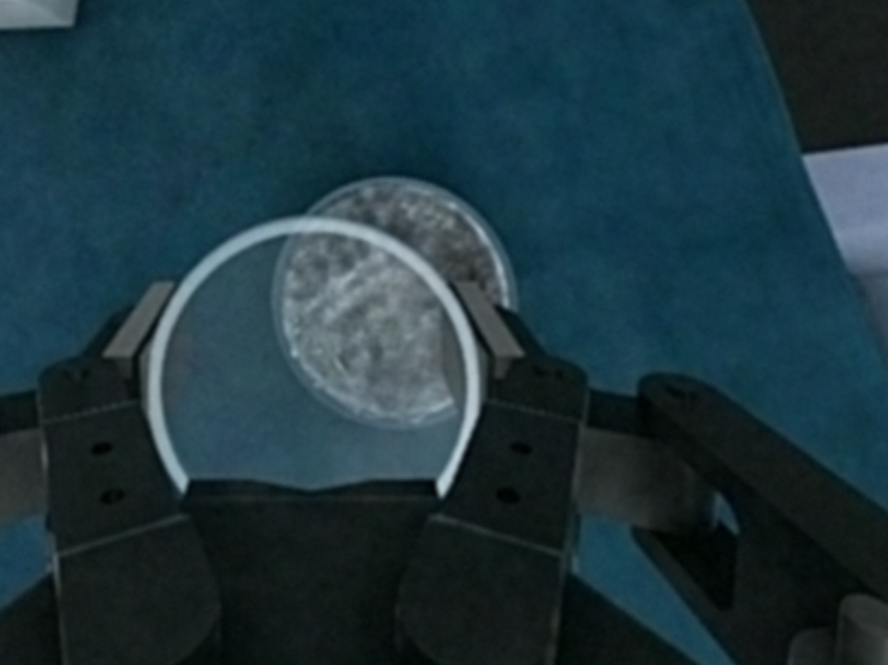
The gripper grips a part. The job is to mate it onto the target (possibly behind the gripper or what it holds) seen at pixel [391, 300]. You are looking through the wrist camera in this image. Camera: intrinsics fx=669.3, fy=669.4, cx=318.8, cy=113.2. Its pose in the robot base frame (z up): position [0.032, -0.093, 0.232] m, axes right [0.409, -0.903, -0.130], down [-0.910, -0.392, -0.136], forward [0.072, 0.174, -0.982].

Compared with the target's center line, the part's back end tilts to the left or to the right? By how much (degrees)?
right, 7.3 degrees
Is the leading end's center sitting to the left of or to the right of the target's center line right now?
left
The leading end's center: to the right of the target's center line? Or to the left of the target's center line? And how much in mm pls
left, 13.8 mm
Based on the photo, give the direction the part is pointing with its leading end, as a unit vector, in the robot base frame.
[0.02, 0.15, -0.99]
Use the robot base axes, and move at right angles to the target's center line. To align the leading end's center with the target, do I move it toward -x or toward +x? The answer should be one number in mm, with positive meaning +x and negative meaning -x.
14.0
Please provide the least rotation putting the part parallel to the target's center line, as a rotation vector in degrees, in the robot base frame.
[-8, 1, 0]
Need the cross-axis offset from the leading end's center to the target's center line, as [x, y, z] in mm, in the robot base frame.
[14.0, -8.8, 0.0]
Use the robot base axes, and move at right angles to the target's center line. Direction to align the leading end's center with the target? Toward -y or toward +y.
-y
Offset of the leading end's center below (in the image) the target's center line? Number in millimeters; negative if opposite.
9.2
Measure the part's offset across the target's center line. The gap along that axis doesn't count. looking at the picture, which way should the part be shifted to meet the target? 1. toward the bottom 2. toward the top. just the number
2
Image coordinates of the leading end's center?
[314, 373]
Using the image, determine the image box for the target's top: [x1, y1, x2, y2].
[271, 177, 517, 429]
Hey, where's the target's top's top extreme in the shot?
[389, 176]
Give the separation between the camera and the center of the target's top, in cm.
16.4 cm
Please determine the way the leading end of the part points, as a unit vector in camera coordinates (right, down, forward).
[0.00, 0.06, 1.00]
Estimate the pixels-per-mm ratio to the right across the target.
4.3
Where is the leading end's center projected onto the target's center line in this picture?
[387, 324]
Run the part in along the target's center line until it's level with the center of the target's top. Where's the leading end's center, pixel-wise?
[333, 339]
